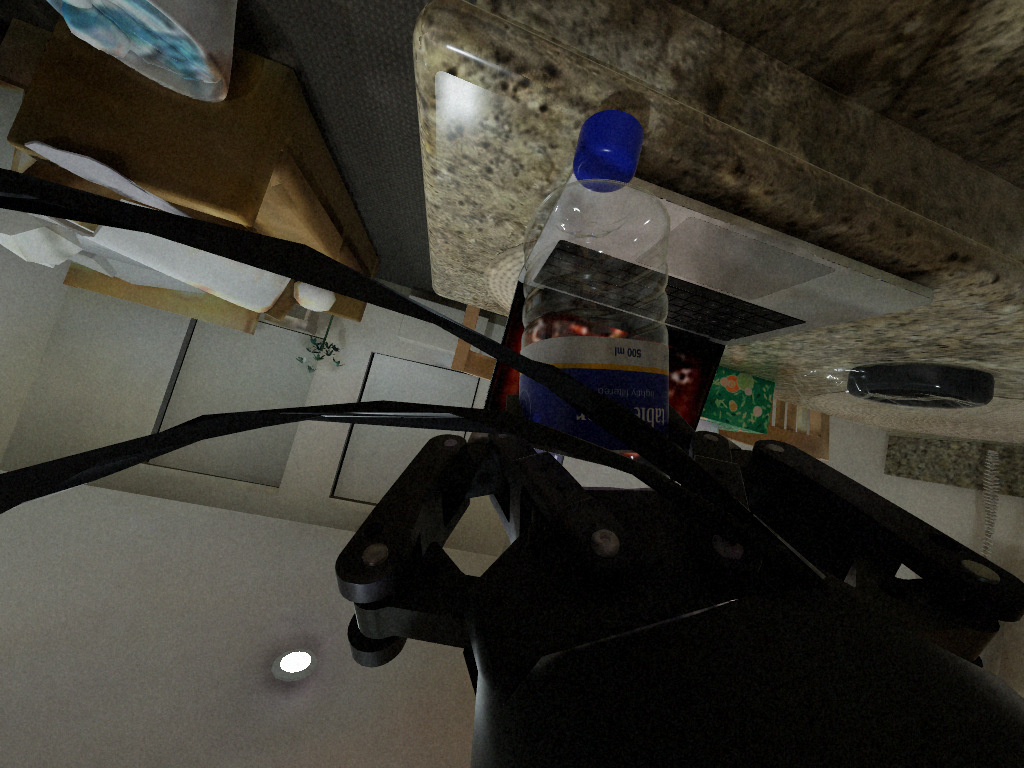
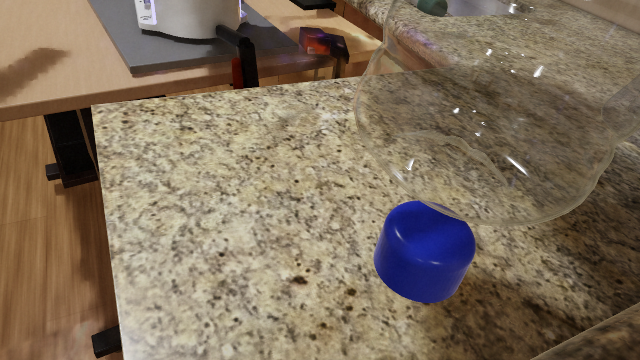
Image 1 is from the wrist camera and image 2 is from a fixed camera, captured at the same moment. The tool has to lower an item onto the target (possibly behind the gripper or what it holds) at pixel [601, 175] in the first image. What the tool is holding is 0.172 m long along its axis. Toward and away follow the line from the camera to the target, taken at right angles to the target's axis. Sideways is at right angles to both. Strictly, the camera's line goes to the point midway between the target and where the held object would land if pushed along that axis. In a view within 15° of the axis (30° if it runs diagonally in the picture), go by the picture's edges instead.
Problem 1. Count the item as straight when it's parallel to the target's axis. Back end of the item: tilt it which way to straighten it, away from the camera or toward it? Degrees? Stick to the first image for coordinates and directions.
Toward the camera, 2°
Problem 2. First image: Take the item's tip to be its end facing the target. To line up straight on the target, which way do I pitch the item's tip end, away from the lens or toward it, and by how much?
Away from the lens, 2°
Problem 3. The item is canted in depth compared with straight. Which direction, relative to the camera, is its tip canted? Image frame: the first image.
Toward the camera
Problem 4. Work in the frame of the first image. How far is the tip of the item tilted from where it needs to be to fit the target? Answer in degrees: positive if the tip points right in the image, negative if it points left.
-12°
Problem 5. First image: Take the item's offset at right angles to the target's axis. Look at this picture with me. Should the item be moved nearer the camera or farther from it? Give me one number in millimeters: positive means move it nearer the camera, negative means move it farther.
-3.0 mm
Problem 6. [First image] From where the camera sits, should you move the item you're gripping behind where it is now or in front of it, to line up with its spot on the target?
Behind
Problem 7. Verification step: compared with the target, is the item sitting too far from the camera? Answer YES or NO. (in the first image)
NO
